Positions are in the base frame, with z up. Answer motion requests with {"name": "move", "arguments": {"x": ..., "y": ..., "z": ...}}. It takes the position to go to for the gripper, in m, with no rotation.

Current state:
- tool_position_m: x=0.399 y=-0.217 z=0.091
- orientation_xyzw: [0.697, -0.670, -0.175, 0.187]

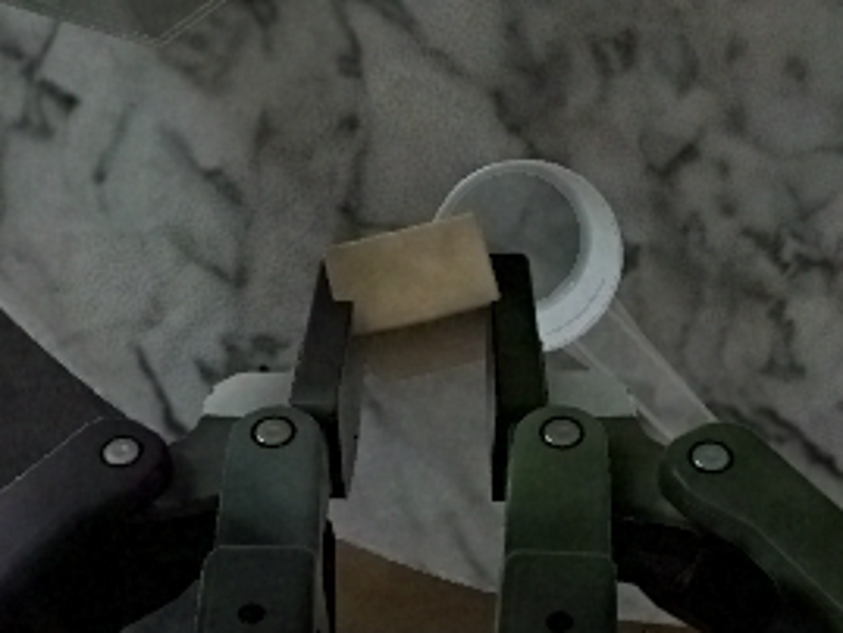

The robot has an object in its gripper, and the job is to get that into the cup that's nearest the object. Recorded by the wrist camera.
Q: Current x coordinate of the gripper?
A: 0.399 m
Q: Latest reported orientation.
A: [0.697, -0.670, -0.175, 0.187]
